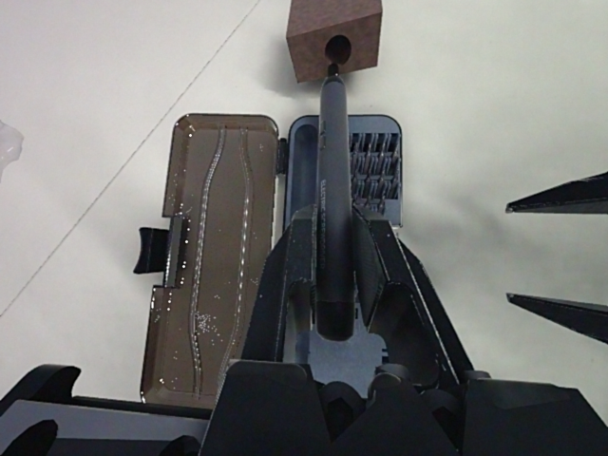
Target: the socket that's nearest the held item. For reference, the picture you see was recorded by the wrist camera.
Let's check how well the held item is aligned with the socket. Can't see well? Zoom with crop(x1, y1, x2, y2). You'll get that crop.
crop(270, 20, 390, 140)
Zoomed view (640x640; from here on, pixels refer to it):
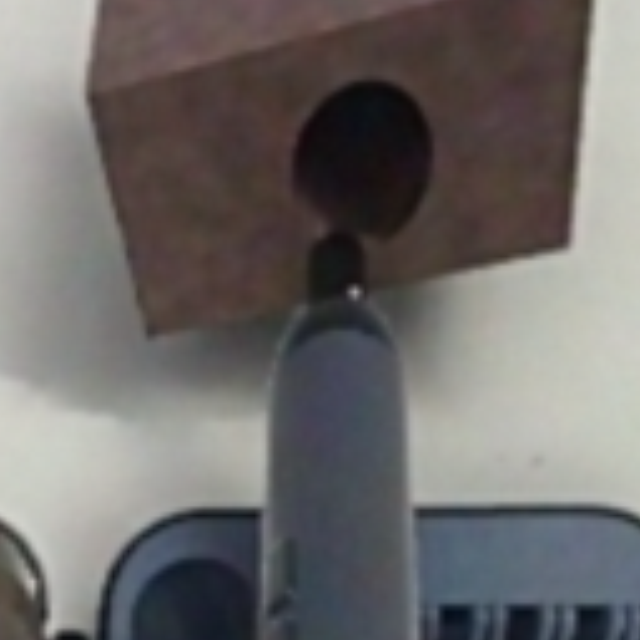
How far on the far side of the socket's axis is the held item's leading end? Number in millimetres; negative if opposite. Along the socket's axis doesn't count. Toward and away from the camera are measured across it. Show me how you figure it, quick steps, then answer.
Leading end at (335,263), socket at (361,170)
Gap along the axis ≈ 9.9 mm
Pushed straight in, it lands at (336,211)
Its miss has a component of 38.2 px away from the camera
Scale that way ≈ 9.27 px/mm
Offset = 38.2 / 9.27 = 4.1 mm
Answer: 4.1
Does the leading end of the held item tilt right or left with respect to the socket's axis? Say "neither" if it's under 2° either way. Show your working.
Leading end at (335,263)
50 mm back along its center line: (337,569)
If it were straight, that would be at (330,571)
The difference has a component of 7.0 px right
At about 9.35 px/mm, that's 7.0 / 9.35 = 0.7 mm
Its rear end leans asin(0.7 / 50) = 1° that way, so its leading end points left
Answer: neither
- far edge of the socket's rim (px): (359,250)
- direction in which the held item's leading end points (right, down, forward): [0.05, -0.94, 0.35]
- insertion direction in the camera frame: [0.06, -0.94, 0.34]
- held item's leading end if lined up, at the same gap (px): (361,223)
